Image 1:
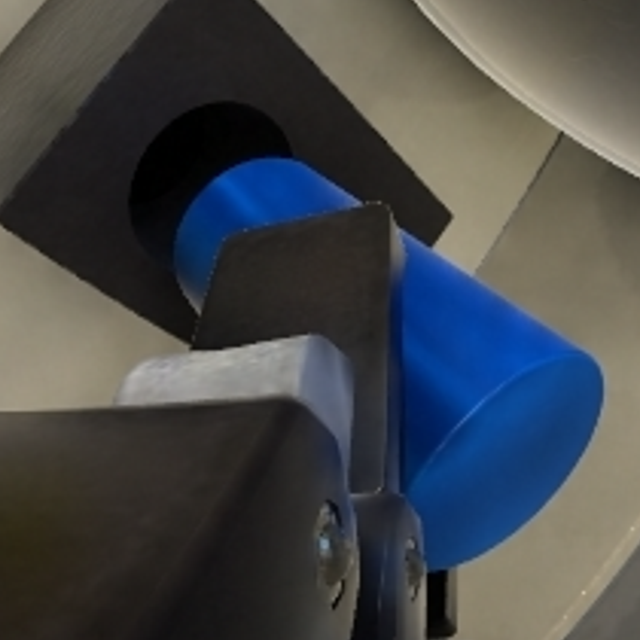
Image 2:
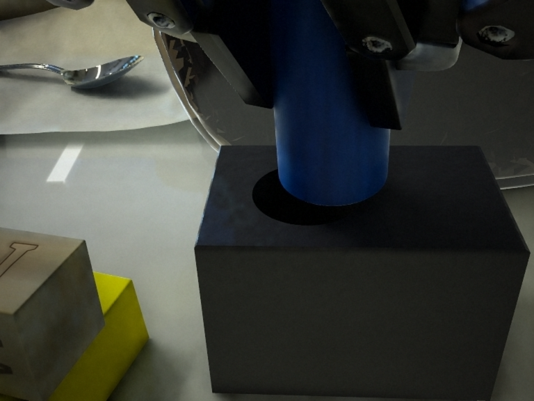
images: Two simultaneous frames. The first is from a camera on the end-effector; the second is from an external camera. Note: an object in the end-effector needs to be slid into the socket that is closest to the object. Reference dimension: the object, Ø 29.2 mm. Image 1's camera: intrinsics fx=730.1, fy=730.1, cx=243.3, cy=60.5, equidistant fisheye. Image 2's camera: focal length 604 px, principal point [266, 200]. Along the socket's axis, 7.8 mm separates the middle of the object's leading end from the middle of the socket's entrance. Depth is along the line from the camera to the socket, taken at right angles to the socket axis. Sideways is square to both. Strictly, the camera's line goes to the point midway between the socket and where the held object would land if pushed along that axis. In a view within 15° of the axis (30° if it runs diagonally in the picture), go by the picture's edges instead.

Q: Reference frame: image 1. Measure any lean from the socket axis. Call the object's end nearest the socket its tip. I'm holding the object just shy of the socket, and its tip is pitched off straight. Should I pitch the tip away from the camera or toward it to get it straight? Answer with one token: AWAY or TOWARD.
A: TOWARD
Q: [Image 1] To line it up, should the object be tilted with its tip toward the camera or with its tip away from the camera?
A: Tilt it 2° with its tip toward the camera.
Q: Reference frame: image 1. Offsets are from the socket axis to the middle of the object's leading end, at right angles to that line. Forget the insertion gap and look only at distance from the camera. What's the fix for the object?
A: Move it toward the camera.
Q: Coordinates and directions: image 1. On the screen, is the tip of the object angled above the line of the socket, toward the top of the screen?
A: Yes
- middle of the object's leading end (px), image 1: [256, 240]
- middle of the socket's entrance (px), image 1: [216, 192]
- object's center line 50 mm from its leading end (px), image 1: [454, 422]
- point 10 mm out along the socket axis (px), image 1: [246, 213]
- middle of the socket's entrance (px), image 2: [306, 192]
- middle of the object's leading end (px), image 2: [332, 173]
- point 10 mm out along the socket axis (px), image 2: [307, 161]
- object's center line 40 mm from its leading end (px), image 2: [332, 30]
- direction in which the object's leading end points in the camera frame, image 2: [0.07, 0.78, 0.62]
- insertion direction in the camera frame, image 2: [0.03, 0.83, 0.56]
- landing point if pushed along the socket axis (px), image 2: [331, 197]
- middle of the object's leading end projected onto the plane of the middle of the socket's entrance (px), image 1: [233, 223]
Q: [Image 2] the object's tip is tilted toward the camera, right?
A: no
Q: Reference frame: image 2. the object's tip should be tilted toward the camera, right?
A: yes
